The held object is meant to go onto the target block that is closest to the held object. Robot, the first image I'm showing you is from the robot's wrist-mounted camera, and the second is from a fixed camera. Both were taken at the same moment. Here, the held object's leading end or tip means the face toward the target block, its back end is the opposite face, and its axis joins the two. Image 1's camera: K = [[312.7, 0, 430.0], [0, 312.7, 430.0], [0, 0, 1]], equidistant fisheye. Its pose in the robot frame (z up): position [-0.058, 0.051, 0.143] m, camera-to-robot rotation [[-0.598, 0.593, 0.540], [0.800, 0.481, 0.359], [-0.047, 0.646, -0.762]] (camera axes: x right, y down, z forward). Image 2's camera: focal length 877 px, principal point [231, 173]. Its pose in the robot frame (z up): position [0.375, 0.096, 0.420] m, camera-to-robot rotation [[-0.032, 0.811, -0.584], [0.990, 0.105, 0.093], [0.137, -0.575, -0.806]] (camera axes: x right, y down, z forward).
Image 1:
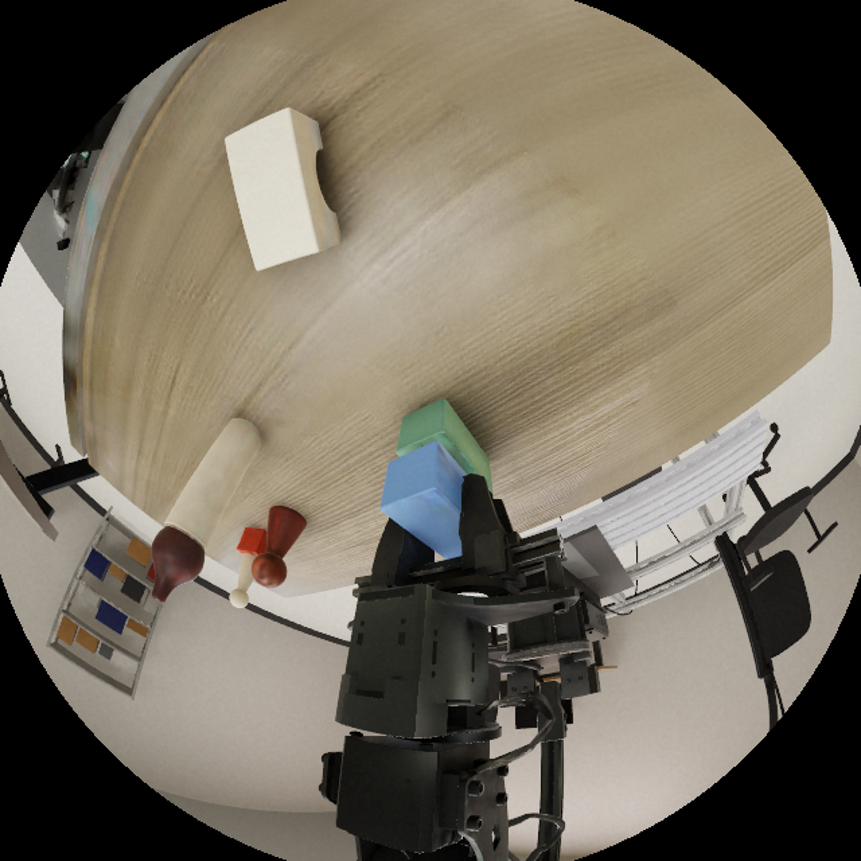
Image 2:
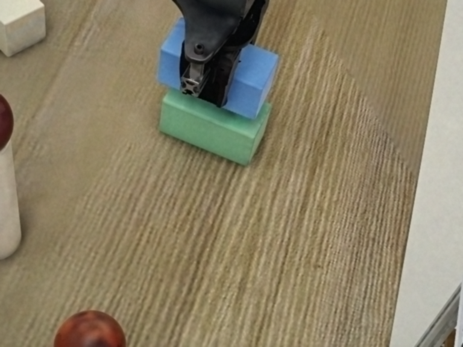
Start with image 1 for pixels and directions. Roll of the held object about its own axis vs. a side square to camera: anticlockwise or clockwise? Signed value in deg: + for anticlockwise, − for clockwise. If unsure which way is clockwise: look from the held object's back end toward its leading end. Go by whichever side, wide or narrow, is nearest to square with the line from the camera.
32
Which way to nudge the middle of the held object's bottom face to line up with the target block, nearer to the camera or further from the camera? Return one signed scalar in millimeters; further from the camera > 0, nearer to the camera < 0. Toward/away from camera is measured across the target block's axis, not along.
4.0
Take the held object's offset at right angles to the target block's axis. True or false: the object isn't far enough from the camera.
True
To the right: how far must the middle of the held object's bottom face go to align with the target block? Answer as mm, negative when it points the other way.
0.8
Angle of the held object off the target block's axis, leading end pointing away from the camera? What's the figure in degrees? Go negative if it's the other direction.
0
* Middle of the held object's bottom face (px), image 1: [446, 486]
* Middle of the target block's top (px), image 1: [447, 476]
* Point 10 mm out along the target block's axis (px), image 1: [447, 490]
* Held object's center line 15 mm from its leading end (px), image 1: [445, 510]
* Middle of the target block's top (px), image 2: [217, 101]
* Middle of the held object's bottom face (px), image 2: [214, 84]
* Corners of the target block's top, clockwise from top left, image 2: [180, 67], [271, 101], [255, 136], [161, 100]
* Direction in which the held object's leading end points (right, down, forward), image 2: [-0.14, 0.57, 0.81]
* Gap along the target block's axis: 10.9 mm
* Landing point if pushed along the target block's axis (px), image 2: [212, 96]
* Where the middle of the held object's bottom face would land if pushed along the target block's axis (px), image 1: [446, 471]
